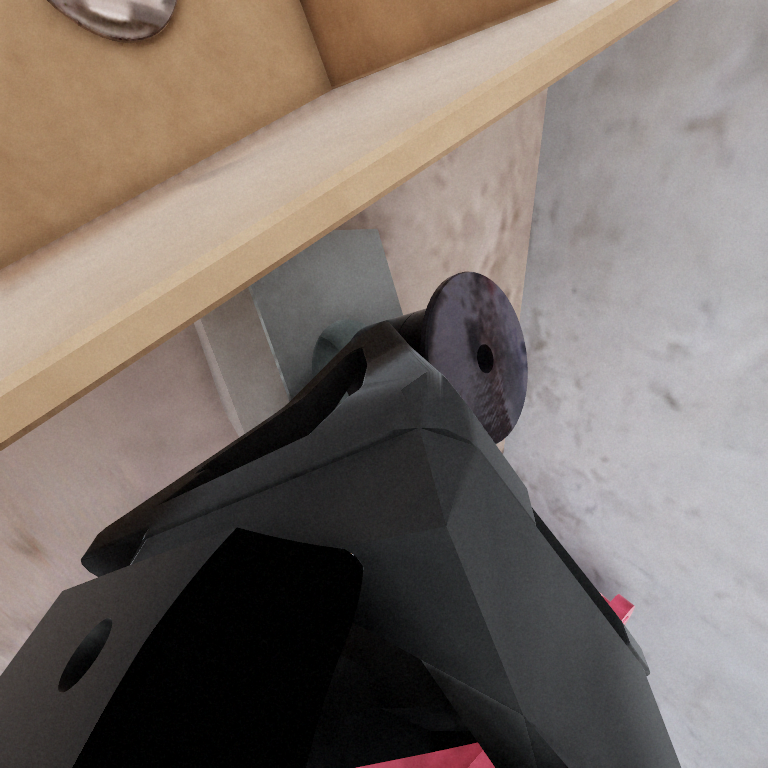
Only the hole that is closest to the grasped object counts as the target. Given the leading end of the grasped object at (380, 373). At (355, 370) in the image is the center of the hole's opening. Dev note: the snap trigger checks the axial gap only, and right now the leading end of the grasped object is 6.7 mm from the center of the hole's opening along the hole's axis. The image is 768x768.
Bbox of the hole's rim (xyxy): [312, 319, 391, 422]
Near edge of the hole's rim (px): (313, 378)
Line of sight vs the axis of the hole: 42°
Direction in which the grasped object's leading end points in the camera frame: [-0.66, 0.07, 0.74]
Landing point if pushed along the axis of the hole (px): (368, 375)
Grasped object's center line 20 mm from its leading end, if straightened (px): (423, 365)

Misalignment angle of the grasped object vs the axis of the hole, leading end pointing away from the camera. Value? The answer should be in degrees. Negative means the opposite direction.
4

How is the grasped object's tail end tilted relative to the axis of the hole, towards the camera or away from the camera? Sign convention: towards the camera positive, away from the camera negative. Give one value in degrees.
4

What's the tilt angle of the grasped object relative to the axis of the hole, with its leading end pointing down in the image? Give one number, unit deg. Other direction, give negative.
-2

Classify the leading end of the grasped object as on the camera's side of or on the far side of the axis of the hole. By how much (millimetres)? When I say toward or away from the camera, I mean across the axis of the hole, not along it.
5.5 mm to the far side

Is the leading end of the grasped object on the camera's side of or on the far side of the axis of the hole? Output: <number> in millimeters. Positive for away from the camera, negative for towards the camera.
5.5
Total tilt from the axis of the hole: 4°
